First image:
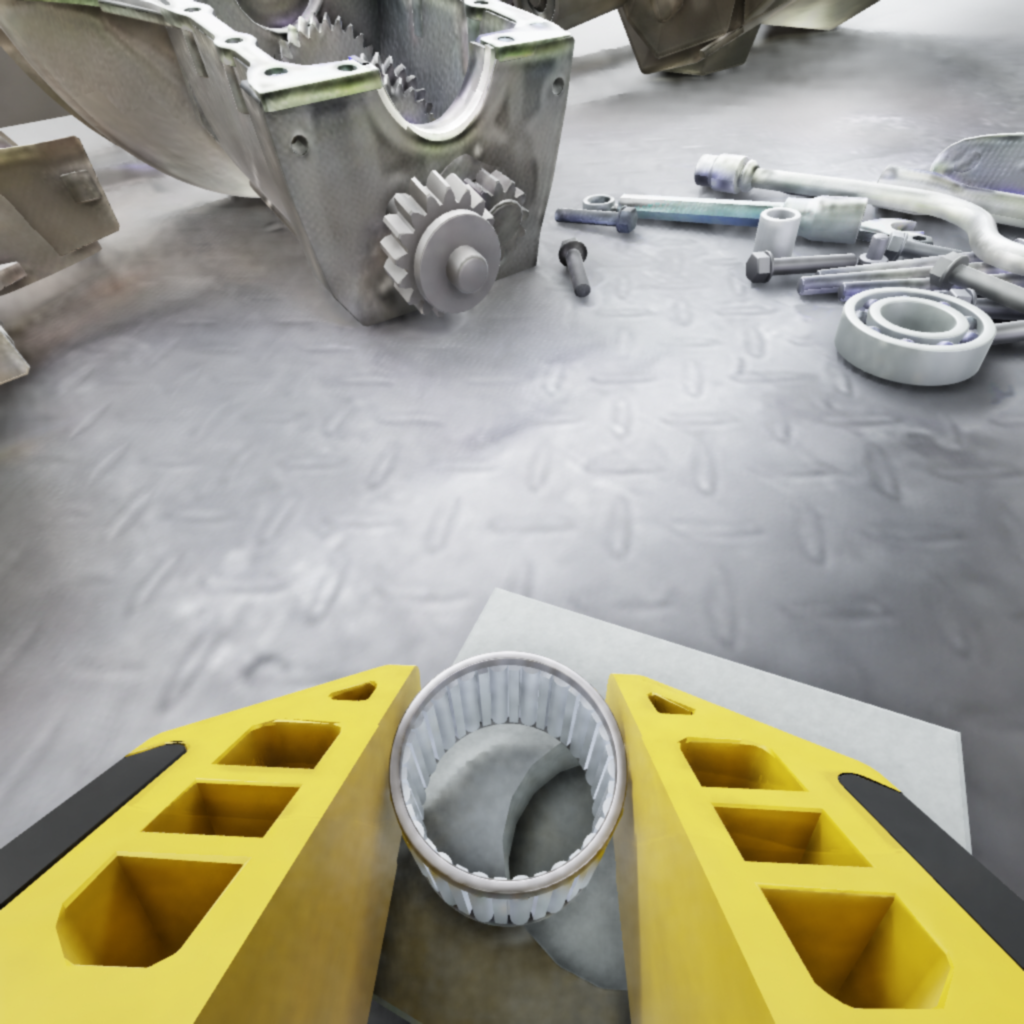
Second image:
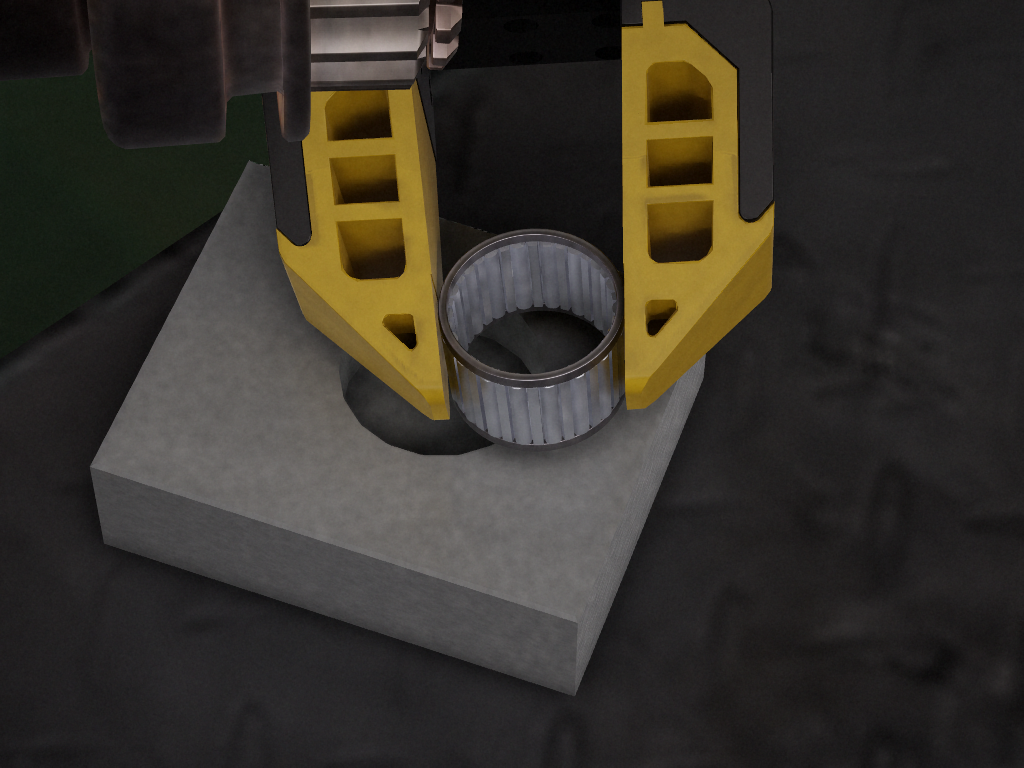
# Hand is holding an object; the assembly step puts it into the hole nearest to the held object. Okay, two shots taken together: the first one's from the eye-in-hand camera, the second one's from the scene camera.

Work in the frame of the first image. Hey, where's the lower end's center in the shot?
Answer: x=508, y=809

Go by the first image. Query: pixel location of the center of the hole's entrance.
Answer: x=616, y=844

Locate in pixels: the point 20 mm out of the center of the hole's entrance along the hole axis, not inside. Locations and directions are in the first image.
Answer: x=624, y=800

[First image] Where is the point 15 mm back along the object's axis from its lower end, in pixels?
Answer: x=508, y=775

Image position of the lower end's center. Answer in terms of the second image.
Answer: x=539, y=377

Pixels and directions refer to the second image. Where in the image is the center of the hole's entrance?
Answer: x=441, y=369

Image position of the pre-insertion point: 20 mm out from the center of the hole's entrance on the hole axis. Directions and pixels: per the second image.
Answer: x=440, y=304

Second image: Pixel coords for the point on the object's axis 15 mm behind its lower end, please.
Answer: x=534, y=328

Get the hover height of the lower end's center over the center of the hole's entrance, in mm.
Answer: 2.9

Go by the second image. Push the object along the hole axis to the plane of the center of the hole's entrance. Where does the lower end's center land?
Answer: x=539, y=386

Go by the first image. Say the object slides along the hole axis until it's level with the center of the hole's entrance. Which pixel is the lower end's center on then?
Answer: x=509, y=815

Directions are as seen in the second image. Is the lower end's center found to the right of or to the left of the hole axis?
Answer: Right

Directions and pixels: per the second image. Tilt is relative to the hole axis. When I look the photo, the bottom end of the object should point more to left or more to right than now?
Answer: left

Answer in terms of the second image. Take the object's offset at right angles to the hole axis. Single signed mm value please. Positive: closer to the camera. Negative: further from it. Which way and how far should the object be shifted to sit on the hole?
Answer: -3.7

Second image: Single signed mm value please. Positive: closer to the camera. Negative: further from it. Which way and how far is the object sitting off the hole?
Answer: 3.7

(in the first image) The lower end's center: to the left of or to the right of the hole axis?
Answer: Left

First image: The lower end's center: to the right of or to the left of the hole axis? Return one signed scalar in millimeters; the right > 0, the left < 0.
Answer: -17.1
